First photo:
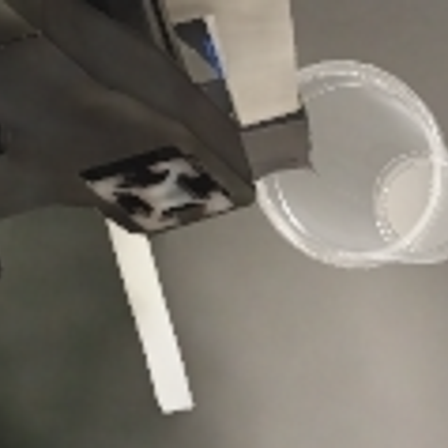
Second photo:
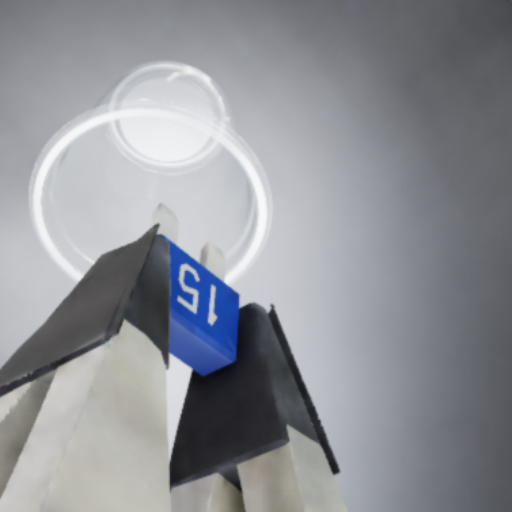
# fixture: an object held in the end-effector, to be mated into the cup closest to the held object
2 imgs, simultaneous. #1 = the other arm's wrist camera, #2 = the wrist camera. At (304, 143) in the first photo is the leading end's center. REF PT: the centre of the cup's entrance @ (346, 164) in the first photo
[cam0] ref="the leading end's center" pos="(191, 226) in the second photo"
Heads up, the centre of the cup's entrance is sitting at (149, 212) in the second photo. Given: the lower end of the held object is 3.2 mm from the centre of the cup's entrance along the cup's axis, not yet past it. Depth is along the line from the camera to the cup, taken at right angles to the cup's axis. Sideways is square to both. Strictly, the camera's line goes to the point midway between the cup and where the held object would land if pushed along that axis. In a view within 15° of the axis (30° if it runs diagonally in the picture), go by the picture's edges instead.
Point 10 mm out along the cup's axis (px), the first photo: (318, 149)
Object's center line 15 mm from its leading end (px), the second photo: (183, 295)
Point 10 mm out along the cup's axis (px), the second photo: (143, 245)
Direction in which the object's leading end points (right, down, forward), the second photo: [0.08, -0.62, 0.78]
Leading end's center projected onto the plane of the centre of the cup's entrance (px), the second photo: (192, 216)
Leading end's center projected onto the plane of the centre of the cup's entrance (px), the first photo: (313, 148)
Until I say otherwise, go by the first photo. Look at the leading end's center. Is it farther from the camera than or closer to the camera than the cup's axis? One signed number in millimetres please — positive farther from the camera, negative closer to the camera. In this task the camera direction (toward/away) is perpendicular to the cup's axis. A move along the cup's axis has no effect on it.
+8
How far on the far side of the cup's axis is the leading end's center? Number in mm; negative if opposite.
+8
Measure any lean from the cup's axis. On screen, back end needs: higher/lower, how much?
Lower, 12.7°
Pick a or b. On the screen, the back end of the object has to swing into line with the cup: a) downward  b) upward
a
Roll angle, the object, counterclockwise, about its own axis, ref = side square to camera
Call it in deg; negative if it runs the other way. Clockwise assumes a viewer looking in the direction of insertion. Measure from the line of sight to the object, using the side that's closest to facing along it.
-23.0
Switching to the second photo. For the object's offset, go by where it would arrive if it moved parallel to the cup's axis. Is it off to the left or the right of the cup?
right
